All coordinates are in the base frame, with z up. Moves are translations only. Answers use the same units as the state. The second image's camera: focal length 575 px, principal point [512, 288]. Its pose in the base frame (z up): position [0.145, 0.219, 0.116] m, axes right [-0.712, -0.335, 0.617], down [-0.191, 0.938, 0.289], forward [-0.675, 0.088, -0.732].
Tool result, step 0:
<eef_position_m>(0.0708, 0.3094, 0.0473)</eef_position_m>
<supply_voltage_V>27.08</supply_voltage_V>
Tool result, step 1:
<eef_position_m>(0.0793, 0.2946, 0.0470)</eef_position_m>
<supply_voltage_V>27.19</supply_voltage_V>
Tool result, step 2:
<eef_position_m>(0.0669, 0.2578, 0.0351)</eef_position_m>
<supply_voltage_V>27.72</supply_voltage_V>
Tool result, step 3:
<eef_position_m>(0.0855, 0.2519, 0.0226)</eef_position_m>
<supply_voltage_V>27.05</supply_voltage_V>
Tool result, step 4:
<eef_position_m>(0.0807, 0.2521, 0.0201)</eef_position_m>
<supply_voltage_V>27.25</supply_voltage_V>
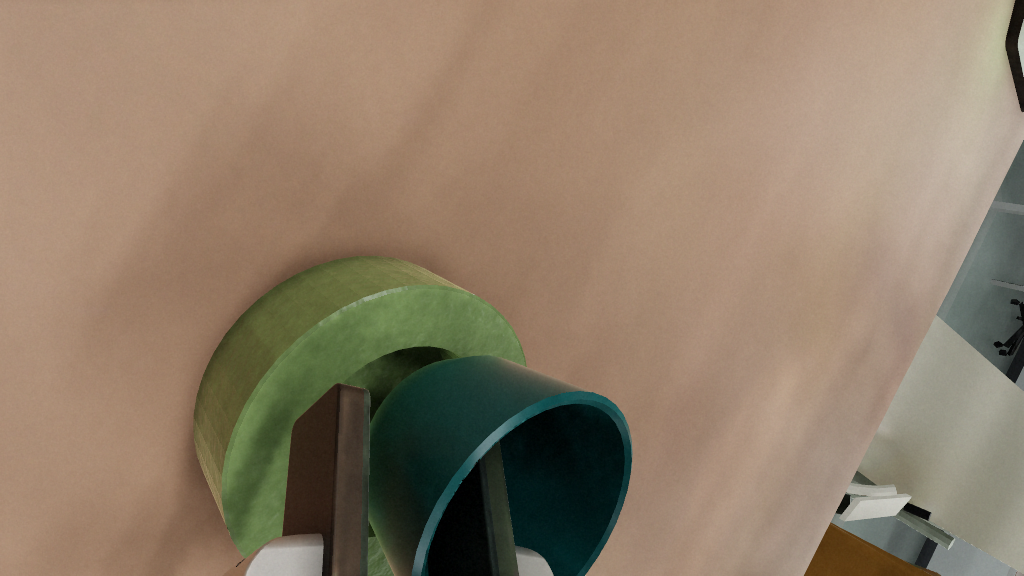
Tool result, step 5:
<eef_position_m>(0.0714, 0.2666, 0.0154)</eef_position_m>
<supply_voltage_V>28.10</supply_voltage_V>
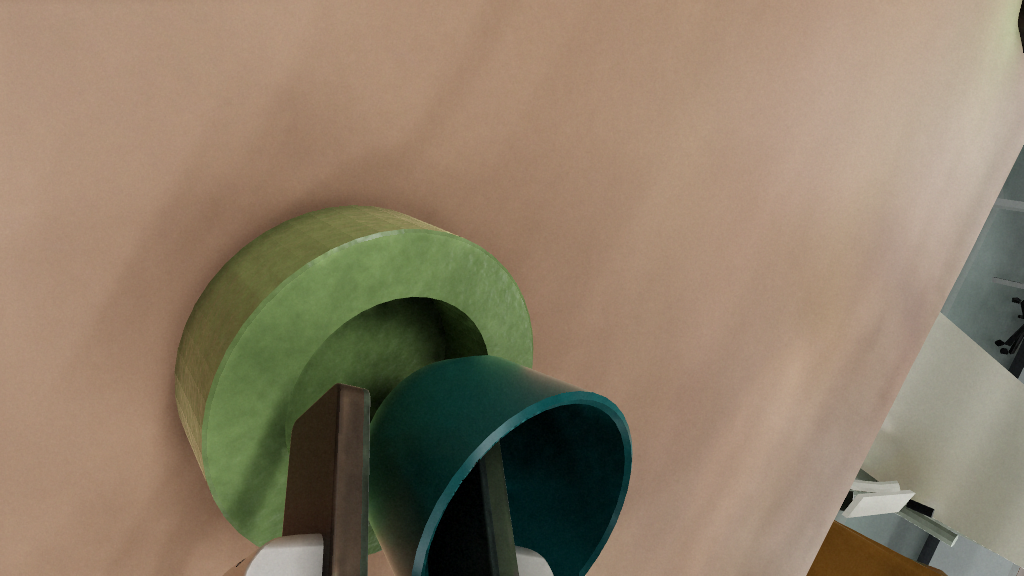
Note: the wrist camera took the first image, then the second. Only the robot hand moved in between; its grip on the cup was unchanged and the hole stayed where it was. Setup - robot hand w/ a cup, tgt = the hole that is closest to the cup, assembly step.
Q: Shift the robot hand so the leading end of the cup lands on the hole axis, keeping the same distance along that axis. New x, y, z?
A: (0.0849, 0.2600, 0.0154)
